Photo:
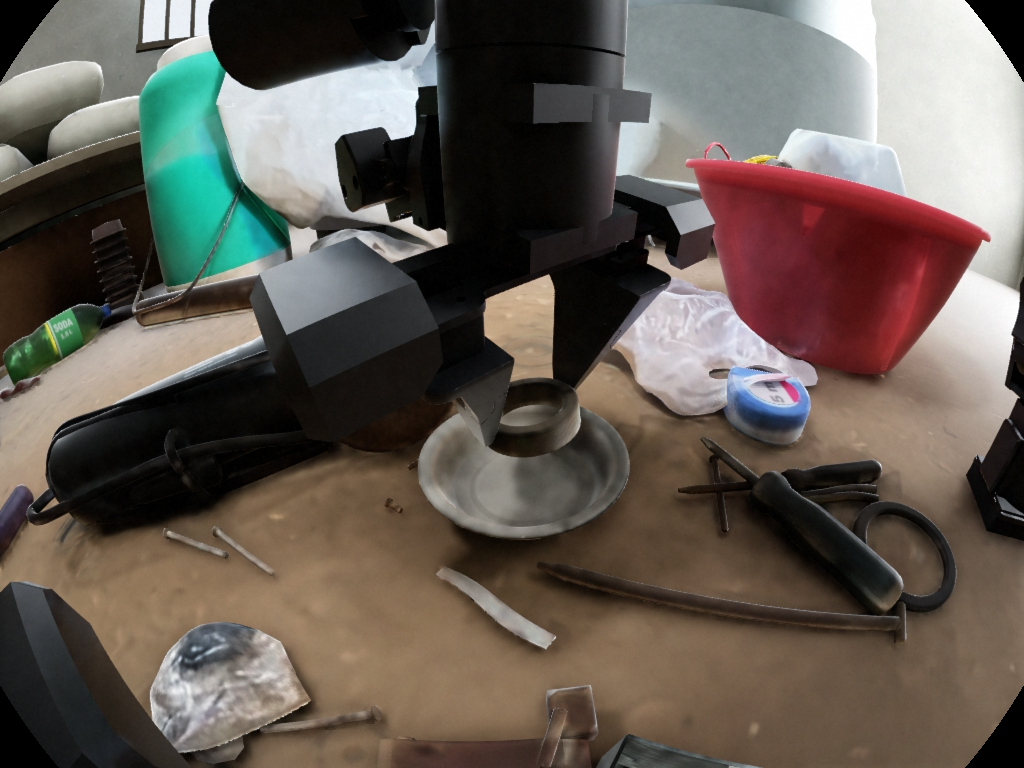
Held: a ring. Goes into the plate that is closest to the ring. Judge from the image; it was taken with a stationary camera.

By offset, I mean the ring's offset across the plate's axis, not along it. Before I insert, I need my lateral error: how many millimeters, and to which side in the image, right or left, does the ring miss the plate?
4.3 mm, right
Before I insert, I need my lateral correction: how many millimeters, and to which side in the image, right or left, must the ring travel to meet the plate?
4.3 mm, left
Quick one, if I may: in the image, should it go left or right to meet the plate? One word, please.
left
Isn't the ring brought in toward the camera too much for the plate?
No
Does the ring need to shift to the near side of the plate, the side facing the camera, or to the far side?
near
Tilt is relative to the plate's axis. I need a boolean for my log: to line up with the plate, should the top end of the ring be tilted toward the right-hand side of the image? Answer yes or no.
yes
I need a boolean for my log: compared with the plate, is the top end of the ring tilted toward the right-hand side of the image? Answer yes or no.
no
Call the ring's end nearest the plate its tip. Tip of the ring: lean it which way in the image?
Left
